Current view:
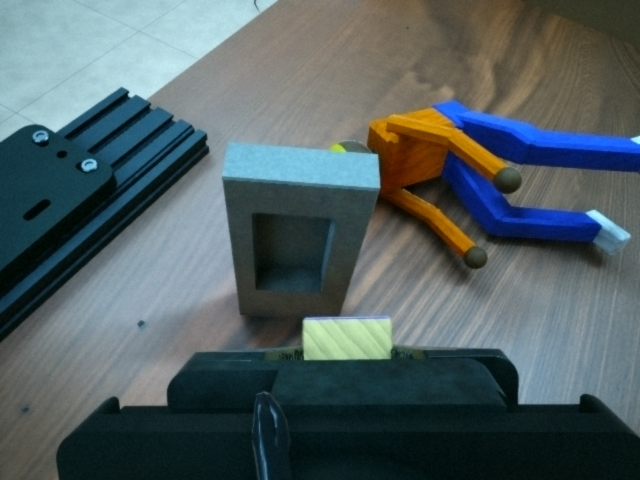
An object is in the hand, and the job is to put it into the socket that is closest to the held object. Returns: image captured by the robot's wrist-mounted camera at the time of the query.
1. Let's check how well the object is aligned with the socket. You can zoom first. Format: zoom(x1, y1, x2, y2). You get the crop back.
zoom(140, 100, 520, 480)
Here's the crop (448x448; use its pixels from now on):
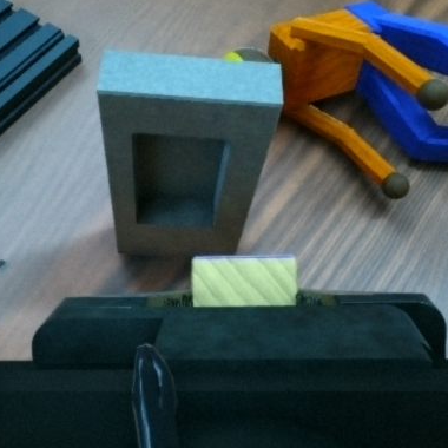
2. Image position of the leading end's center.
(246, 279)
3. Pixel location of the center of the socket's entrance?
(177, 186)
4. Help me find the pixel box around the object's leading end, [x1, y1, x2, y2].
[191, 254, 296, 297]
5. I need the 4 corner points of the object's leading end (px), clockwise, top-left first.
(191, 255), (296, 254), (286, 296), (209, 297)
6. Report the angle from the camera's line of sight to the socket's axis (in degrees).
59
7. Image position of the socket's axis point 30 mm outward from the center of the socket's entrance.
(173, 261)
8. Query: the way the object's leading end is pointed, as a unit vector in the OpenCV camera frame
[0.00, -0.91, 0.42]
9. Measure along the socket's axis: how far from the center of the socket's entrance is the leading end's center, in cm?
3.26 cm
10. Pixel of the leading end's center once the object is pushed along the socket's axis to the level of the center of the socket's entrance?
(244, 198)
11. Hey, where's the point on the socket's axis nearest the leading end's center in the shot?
(172, 268)
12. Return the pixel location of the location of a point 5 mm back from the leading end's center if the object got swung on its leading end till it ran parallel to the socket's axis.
(246, 292)
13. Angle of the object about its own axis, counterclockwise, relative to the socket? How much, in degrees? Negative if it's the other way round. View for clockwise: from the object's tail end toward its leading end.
+10
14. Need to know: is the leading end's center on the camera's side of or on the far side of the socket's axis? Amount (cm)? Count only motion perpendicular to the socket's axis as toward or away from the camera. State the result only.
0.78 cm to the far side
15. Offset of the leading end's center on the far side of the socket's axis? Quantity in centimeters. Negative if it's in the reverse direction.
+0.78
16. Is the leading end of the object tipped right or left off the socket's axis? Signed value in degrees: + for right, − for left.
-1
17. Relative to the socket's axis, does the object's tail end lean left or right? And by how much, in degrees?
1° right
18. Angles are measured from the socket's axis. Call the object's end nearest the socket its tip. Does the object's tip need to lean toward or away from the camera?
It needs to lean away from the camera.
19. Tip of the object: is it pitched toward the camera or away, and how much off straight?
Toward, 8°
